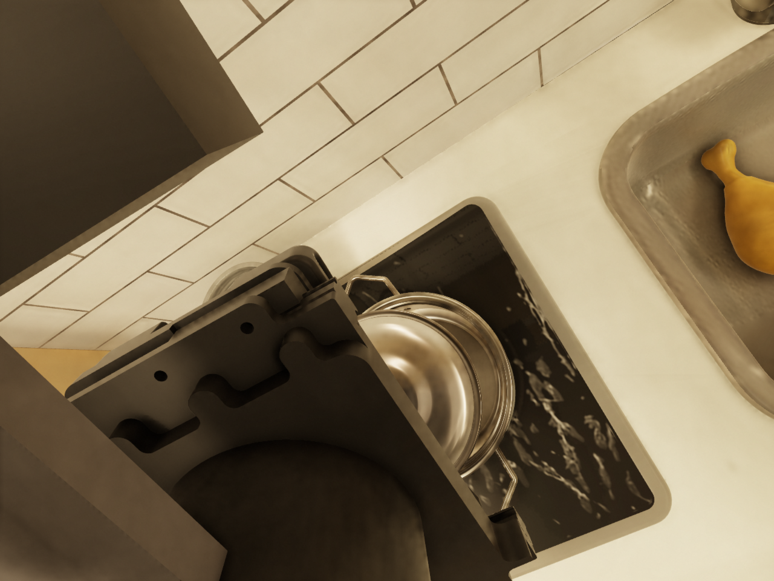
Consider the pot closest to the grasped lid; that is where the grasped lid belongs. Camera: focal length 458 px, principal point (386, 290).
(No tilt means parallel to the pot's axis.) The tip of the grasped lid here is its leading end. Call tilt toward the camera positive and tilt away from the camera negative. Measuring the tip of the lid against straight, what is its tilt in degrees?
-6.6°
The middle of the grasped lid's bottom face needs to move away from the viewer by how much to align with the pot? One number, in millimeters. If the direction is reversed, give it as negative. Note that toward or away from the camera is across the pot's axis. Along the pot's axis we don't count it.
-9
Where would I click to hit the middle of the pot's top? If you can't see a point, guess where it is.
(414, 386)
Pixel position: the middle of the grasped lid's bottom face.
(387, 401)
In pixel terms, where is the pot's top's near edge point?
(511, 370)
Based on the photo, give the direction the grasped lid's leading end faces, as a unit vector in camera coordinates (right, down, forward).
[0.25, 0.17, 0.95]
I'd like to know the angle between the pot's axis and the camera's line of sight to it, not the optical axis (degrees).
18.1
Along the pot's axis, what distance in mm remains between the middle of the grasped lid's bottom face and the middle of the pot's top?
18 mm
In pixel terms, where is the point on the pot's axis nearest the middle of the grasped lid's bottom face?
(403, 388)
